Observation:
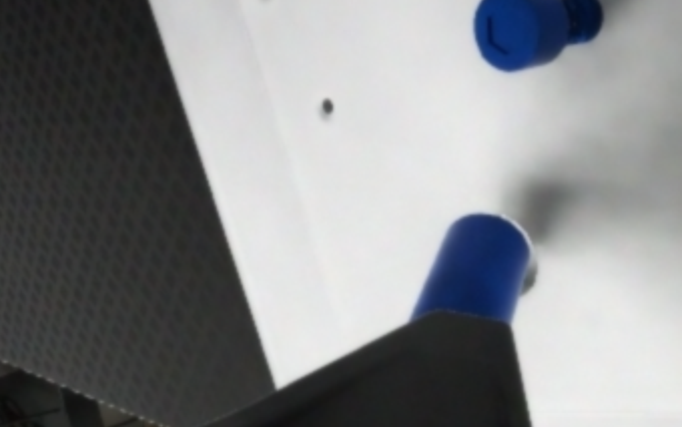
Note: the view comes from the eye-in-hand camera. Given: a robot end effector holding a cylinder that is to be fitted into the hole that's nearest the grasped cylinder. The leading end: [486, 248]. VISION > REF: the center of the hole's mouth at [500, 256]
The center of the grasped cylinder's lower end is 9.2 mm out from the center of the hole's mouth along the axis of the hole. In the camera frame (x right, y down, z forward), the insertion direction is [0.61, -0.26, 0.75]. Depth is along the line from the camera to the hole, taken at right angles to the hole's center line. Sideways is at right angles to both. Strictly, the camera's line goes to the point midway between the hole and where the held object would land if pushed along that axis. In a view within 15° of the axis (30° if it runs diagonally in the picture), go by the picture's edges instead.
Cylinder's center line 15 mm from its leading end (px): [468, 301]
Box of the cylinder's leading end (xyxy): [444, 211, 530, 283]
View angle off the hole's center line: 43.2°
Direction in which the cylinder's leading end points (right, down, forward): [0.18, -0.55, 0.82]
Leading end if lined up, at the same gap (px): [469, 271]
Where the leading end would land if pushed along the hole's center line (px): [517, 234]

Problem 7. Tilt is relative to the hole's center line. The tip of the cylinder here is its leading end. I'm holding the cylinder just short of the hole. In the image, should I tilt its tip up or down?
Down

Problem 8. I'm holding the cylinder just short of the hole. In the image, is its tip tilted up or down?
Up

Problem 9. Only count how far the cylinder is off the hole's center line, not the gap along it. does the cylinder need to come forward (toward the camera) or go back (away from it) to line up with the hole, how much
back, 6 mm

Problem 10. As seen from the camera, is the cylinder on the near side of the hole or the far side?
near

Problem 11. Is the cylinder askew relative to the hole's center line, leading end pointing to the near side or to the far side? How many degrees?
Far side, 15.2°

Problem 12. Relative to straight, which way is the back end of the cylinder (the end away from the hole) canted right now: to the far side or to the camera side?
Camera side
